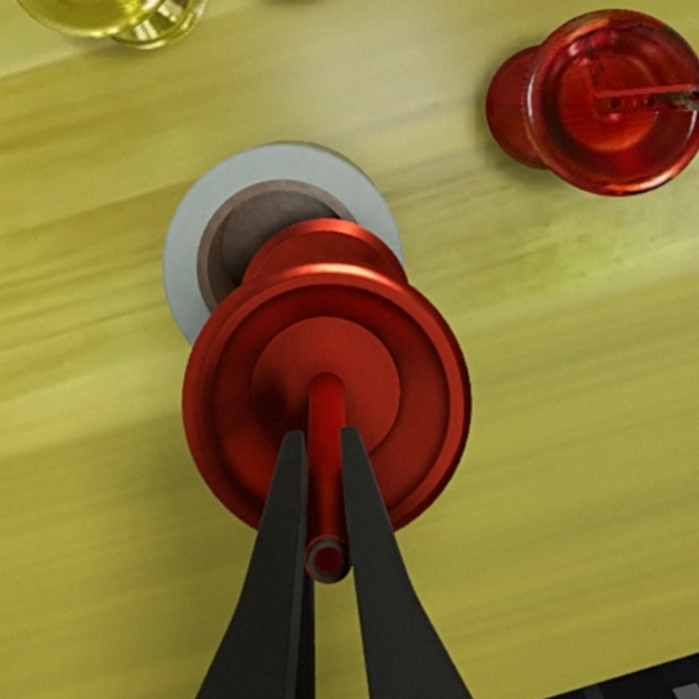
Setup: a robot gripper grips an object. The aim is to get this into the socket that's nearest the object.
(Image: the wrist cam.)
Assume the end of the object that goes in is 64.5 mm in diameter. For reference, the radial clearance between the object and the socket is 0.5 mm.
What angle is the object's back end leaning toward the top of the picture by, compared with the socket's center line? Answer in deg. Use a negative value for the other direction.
-1.3
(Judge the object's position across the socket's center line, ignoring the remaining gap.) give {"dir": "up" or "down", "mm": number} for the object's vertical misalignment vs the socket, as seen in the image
{"dir": "down", "mm": 5.7}
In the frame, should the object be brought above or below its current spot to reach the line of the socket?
Above
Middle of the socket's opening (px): (282, 266)
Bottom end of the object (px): (325, 304)
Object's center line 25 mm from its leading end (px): (325, 329)
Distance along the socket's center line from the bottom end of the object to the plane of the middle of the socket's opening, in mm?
Can't tell exactly from nearly end-on: about 19 to 48 mm. A look from the side would settle it.
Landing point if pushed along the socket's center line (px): (326, 279)
